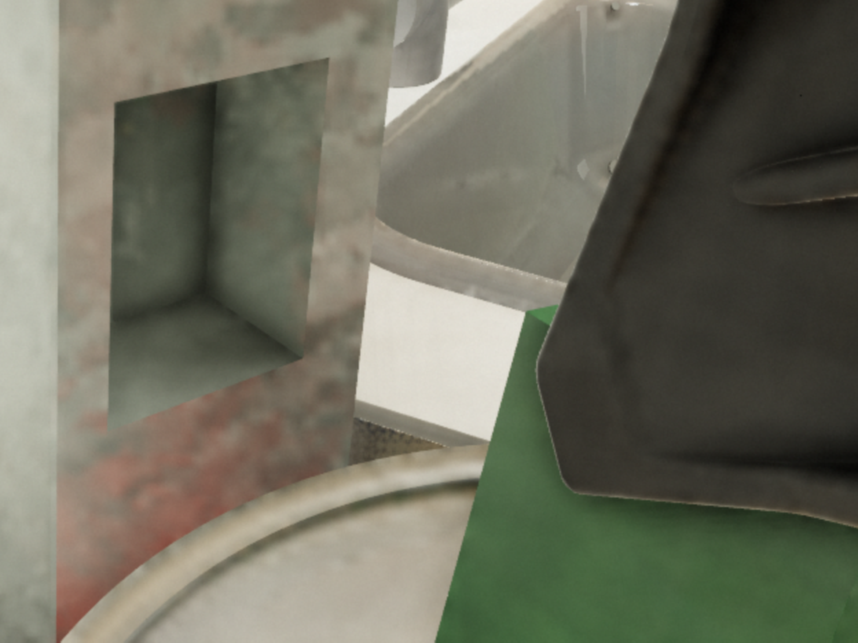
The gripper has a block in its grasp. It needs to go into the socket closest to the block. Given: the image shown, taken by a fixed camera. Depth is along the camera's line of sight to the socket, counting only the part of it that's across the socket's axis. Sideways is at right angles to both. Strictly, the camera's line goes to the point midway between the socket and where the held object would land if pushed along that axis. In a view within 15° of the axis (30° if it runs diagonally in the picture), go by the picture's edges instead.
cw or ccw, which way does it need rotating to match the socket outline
ccw
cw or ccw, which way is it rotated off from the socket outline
cw
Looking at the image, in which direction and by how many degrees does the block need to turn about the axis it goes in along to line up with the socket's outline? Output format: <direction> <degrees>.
counterclockwise 8
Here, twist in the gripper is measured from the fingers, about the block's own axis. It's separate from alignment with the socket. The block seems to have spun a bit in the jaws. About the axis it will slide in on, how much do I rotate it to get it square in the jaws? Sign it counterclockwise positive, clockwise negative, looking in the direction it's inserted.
7°
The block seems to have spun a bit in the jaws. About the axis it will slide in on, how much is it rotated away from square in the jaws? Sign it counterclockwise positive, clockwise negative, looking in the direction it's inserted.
-7°
